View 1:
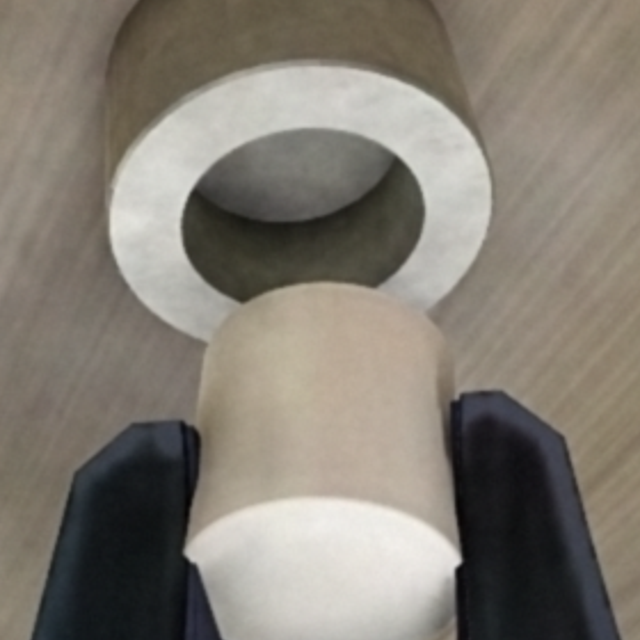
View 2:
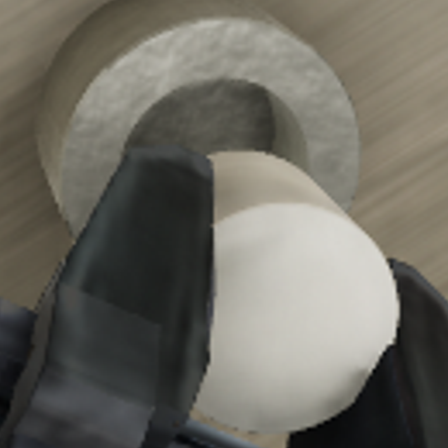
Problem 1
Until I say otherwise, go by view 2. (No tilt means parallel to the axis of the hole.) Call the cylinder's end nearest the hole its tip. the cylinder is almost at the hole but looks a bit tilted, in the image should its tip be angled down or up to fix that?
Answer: its tip should be angled up.
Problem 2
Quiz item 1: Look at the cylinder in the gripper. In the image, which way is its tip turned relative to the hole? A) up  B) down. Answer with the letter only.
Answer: B
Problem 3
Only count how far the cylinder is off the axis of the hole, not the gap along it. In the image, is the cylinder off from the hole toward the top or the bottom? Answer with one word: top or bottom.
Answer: bottom
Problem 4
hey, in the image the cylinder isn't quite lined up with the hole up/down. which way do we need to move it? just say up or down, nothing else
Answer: up
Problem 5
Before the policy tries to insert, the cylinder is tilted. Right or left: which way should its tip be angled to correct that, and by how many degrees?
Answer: Left, 6 degrees
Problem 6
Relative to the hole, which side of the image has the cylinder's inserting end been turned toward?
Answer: Right
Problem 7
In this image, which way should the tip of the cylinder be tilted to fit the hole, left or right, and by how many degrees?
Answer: Left, 6 degrees
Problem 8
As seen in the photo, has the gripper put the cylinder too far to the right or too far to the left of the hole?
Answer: It has put it too far to the left.
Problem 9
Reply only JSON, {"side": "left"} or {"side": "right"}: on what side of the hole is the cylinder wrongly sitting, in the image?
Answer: {"side": "left"}
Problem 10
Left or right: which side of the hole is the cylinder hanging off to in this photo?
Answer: left
